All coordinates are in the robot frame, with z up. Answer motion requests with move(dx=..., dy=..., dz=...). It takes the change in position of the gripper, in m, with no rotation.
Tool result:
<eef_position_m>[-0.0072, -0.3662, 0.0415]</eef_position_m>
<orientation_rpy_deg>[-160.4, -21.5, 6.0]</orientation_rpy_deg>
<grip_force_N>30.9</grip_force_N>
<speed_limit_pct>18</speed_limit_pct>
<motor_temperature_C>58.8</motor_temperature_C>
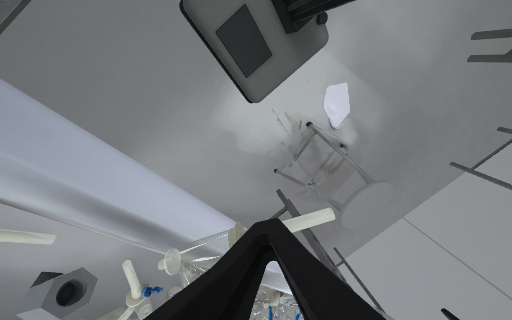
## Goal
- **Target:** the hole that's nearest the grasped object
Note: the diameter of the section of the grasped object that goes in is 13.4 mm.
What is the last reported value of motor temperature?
58.8 C
